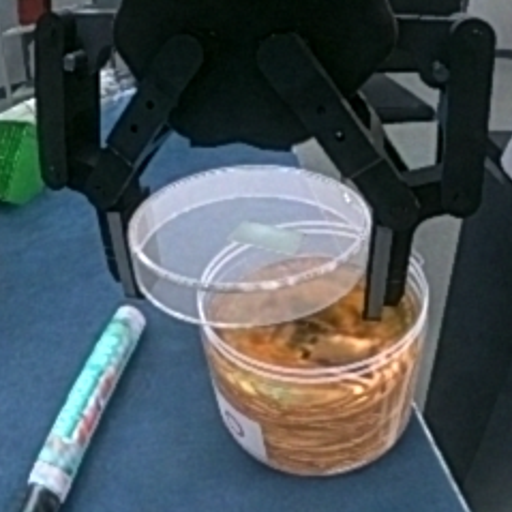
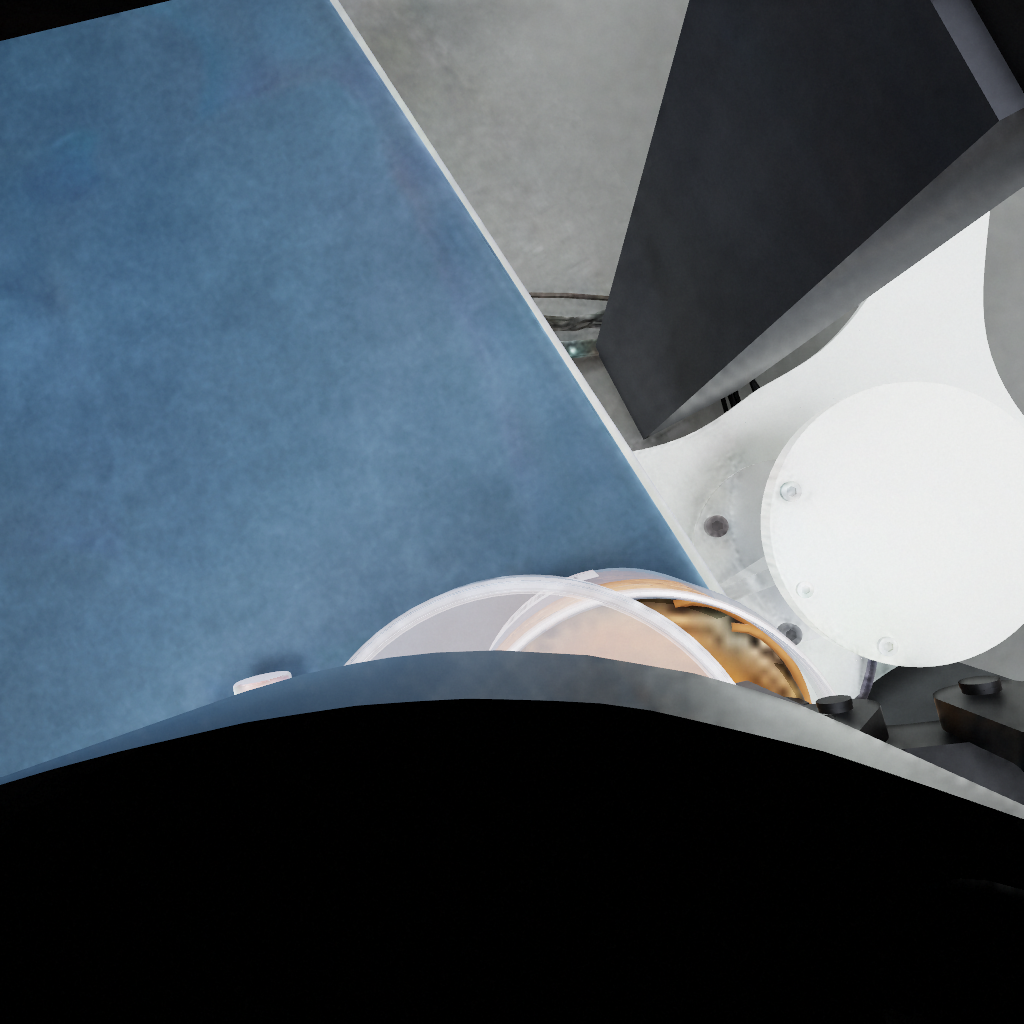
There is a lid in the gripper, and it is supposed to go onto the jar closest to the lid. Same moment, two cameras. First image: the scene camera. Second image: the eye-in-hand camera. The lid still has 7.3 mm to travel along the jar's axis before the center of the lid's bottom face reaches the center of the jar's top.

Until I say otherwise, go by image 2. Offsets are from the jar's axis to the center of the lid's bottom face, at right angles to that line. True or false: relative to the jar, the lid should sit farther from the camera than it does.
True
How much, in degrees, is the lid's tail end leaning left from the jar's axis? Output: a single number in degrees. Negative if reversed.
-1
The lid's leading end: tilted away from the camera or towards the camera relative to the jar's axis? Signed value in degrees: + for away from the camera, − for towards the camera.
3
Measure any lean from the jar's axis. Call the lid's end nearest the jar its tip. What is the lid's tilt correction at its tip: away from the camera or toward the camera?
The tip needs 3° toward the camera.
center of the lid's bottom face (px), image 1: (250, 249)
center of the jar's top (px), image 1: (312, 283)
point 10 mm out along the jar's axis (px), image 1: (312, 259)
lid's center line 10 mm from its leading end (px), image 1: (249, 224)
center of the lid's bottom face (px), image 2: (532, 799)
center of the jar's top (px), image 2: (656, 797)
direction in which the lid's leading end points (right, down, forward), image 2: [0.04, 0.08, 1.00]
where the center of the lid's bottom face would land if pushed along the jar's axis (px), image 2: (533, 784)
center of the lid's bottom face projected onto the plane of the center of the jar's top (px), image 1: (252, 266)
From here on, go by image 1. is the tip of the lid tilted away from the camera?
no
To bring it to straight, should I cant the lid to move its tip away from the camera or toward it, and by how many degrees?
Tip away from the camera, 2°
